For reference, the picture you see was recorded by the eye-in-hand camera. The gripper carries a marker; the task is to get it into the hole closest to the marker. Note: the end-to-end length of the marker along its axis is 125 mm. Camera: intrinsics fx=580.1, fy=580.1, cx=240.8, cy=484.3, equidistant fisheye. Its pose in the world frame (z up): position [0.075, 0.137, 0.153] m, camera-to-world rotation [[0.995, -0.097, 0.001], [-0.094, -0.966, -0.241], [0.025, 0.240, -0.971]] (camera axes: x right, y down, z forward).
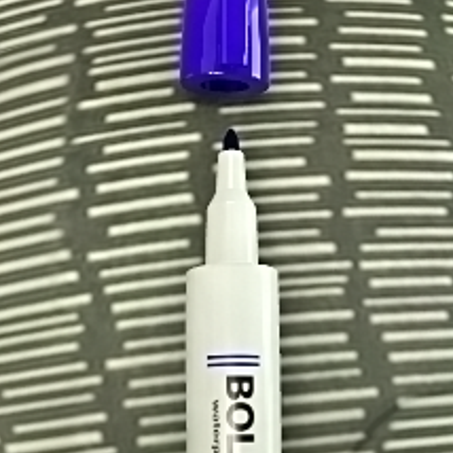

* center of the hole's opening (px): [225, 85]
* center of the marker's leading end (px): [230, 128]
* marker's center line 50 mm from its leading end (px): [233, 322]
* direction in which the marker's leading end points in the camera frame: [-0.01, -1.00, -0.06]
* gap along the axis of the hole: 13 mm
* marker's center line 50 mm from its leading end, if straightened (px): [229, 327]
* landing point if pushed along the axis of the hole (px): [231, 80]
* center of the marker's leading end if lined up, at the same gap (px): [224, 131]
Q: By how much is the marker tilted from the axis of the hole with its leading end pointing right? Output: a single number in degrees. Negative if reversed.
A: -1
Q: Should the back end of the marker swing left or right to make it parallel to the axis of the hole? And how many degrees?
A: left, 1°
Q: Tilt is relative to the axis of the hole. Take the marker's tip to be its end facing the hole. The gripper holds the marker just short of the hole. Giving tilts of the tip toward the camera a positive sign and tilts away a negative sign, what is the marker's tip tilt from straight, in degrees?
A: -13°
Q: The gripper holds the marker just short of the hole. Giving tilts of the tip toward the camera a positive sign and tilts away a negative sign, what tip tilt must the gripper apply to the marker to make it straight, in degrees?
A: +13°
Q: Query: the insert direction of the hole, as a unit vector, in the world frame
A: [0.10, 0.99, 0.05]
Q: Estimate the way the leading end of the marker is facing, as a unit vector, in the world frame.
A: [0.08, 0.98, -0.18]
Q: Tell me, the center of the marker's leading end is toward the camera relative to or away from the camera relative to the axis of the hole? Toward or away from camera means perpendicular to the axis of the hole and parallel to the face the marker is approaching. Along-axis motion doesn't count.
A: toward
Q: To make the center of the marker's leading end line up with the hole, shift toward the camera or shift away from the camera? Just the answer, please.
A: away
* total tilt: 13°
